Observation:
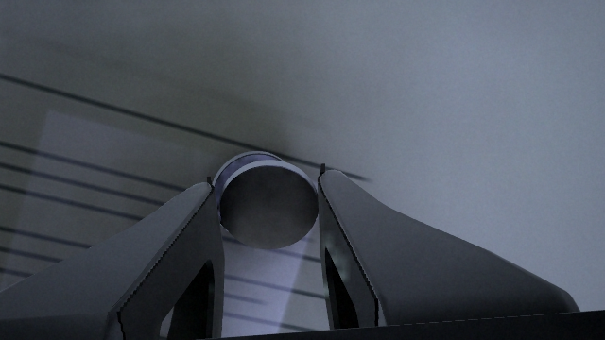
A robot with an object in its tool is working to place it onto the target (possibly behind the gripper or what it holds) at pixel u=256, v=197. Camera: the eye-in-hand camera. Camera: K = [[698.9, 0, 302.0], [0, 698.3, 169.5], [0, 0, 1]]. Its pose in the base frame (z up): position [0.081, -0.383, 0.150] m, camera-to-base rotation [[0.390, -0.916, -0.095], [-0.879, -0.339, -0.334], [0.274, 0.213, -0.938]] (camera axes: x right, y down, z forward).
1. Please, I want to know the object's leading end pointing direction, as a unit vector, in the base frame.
[0.33, -0.09, -0.94]
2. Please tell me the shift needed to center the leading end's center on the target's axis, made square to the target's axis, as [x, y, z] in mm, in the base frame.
[-2.1, -1.0, 0.0]
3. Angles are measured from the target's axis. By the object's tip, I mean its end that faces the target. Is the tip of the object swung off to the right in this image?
Yes.
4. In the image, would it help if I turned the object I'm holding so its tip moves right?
No
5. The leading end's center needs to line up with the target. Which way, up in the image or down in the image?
Down
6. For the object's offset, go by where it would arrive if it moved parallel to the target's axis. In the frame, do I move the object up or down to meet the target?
down
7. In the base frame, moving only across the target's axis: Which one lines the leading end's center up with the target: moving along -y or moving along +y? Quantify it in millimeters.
-y, 1.0 mm
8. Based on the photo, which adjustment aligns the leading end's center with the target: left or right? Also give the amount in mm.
0.0 mm
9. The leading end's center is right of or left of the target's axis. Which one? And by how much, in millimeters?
0.0 mm
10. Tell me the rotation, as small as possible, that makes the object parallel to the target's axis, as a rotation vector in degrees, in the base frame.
[5, 19, 0]
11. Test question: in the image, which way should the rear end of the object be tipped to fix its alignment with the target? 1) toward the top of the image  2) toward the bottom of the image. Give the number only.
1
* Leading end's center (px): (269, 200)
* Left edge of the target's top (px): (211, 200)
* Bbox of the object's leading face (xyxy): [220, 157, 317, 241]
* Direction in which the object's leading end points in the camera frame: [-0.06, -0.47, 0.88]
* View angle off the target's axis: 19°
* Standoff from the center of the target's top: 12.3 mm
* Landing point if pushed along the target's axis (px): (256, 186)
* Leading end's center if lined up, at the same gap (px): (269, 212)
